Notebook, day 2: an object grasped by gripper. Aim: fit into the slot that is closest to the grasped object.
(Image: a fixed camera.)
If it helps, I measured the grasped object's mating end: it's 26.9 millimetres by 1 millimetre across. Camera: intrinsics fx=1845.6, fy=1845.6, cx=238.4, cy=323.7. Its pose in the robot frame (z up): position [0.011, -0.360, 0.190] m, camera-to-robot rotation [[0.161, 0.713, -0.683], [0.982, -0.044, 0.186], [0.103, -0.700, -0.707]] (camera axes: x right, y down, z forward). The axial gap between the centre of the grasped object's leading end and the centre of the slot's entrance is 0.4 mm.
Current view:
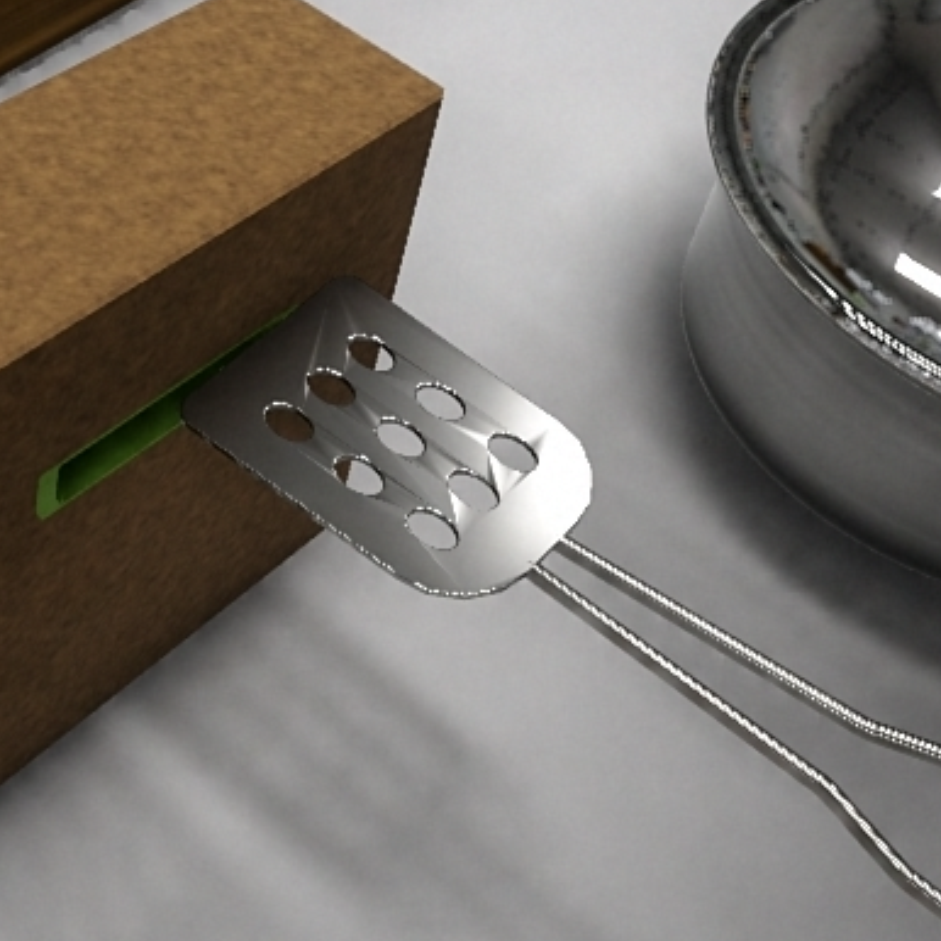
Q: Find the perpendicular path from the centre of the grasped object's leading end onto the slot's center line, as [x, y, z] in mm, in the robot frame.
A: [7.2, -9.4, -2.3]
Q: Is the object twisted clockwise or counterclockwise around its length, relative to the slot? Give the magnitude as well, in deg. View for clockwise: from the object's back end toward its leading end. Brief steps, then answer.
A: Across its leading end, its midline runs from (170, 408) to (343, 271)
Matched to the slot, that would run from (171, 398) to (341, 282)
So it's rolled about 7° counterclockwise
=> Counterclockwise, 7 degrees
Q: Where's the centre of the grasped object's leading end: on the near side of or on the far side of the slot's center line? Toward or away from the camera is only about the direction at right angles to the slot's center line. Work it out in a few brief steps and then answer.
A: Leading end at (259, 338), slot at (174, 408)
Gap along the axis ≈ 0.4 mm
Pushed straight in, it lands at (256, 335)
Its miss has a component of 22.1 px to the far side
Scale that way ≈ 4.18 px/mm
Offset = 22.1 / 4.18 = 5.3 mm
=> Far side
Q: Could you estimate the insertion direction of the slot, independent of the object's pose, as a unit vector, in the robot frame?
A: [-0.79, -0.61, 0.00]
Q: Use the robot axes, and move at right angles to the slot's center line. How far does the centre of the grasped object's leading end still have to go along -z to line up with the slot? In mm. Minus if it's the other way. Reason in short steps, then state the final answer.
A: Move toward the bottom of the picture ≈ 10.9 mm, along [0.49, -0.63, -0.60]
Move to the far side ≈ -5.3 mm, along [-0.37, 0.47, -0.80]
z: 10.9 × -0.6 + -5.3 × -0.8 = -2.3 mm
=> +2.3
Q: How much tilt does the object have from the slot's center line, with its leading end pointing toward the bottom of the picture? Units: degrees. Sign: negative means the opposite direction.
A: +1
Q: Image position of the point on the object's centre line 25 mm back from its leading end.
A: (450, 475)
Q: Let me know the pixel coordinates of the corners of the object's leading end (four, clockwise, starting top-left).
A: (170, 406), (343, 269), (342, 274), (170, 411)
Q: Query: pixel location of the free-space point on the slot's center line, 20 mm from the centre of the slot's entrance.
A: (323, 525)
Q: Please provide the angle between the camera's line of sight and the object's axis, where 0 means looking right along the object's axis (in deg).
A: 65 degrees
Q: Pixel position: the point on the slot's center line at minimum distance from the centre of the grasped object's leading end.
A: (177, 410)
